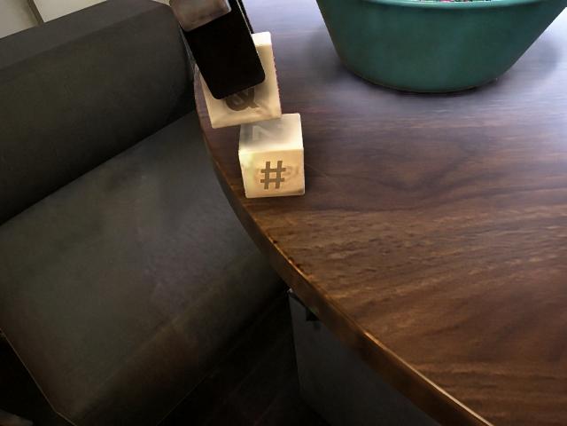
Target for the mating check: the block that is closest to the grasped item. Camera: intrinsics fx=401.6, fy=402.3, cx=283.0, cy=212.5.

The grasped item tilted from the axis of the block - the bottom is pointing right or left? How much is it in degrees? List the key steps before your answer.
Bottom at [247, 112]
10 mm back along its center line: [243, 90]
If it were straight, that would be at [245, 92]
The difference has a component of 1.2 px left
At about 2.33 px/mm, that's 1.2 / 2.33 = 0.5 mm
Its top leans asin(0.5 / 10) = 3° that way, so its bottom points right
=> Right, 3°
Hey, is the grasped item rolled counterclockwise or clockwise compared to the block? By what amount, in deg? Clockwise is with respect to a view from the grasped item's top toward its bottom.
Counterclockwise, 3°
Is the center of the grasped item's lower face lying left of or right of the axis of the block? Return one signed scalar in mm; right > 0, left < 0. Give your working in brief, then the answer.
Bottom at [247, 112], block at [270, 131]
Gap along the axis ≈ 13.1 mm
Pushed straight on, it lands at [251, 137]
Its miss has a component of 19.5 px left
Scale that way ≈ 2.12 px/mm
Offset = 19.5 / 2.12 = 9.2 mm
=> -9.2
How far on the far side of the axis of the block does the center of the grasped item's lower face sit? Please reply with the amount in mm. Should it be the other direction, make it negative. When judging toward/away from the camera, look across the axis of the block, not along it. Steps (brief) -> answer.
Bottom at [247, 112], block at [270, 131]
Gap along the axis ≈ 13.1 mm
Pushed straight on, it lands at [251, 137]
Its miss has a component of 3.6 px toward the camera
Scale that way ≈ 1.24 px/mm
Offset = 3.6 / 1.24 = 2.9 mm
=> -2.9
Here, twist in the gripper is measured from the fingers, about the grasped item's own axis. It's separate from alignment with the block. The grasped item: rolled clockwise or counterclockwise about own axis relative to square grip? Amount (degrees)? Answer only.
Clockwise, 1°
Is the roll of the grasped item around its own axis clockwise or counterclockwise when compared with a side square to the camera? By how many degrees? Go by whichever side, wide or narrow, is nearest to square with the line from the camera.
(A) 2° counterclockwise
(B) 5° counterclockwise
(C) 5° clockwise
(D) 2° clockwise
C
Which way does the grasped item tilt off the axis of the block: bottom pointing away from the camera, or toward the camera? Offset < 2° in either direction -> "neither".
Toward
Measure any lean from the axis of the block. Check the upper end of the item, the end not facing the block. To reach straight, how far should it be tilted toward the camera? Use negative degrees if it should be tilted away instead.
13°
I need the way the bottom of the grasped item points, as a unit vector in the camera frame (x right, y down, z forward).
[0.14, 0.83, 0.54]
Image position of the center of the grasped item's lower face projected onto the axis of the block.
[267, 106]
